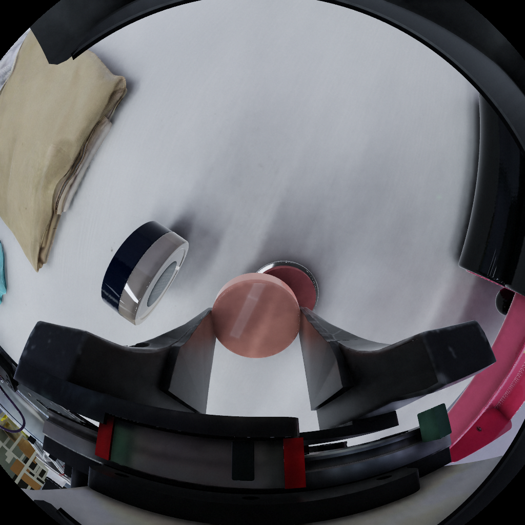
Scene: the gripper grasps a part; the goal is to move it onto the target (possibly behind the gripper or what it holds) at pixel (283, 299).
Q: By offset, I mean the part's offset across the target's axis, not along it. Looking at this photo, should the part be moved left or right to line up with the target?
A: It should be moved right.
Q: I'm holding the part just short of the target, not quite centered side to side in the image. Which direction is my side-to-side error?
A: Leftward.
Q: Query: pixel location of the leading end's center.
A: [256, 313]
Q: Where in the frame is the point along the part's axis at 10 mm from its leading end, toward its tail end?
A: [255, 320]
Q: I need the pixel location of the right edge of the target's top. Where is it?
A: [316, 296]
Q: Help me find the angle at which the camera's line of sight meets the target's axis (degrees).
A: 25
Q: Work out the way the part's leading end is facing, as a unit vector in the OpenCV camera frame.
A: [-0.01, -0.25, 0.97]
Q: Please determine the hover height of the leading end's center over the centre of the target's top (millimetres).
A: 17.7
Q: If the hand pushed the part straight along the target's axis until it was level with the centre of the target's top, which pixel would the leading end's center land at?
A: [256, 302]
